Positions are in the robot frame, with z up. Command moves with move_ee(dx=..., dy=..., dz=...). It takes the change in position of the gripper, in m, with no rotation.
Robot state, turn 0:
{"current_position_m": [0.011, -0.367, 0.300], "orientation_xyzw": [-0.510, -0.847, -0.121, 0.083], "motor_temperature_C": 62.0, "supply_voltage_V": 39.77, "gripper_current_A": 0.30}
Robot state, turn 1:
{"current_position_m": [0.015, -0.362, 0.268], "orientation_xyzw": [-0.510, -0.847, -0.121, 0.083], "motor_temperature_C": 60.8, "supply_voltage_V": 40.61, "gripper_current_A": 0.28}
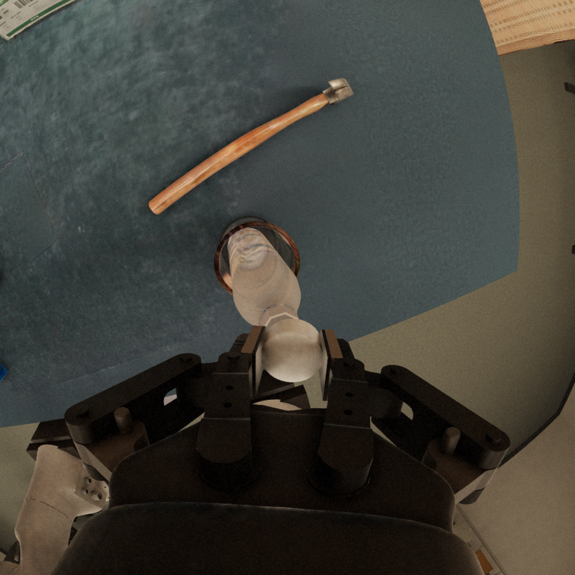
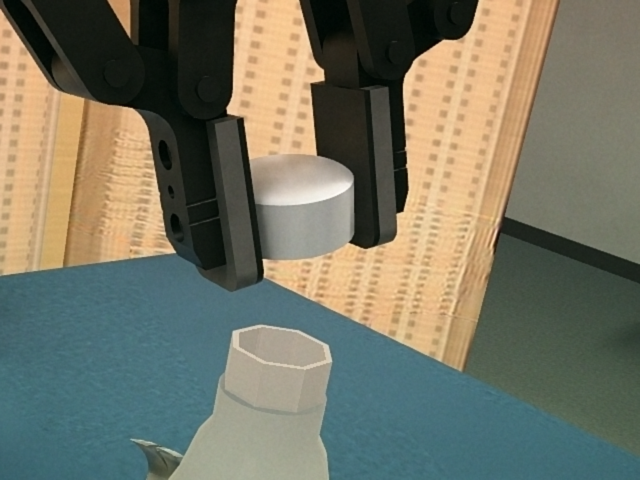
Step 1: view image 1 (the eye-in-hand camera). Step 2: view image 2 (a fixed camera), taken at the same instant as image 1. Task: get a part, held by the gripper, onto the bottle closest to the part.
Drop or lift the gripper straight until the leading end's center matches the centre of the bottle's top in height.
move_ee(dx=0.000, dy=0.000, dz=-0.026)
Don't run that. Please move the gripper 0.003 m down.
move_ee(dx=0.000, dy=0.000, dz=-0.003)
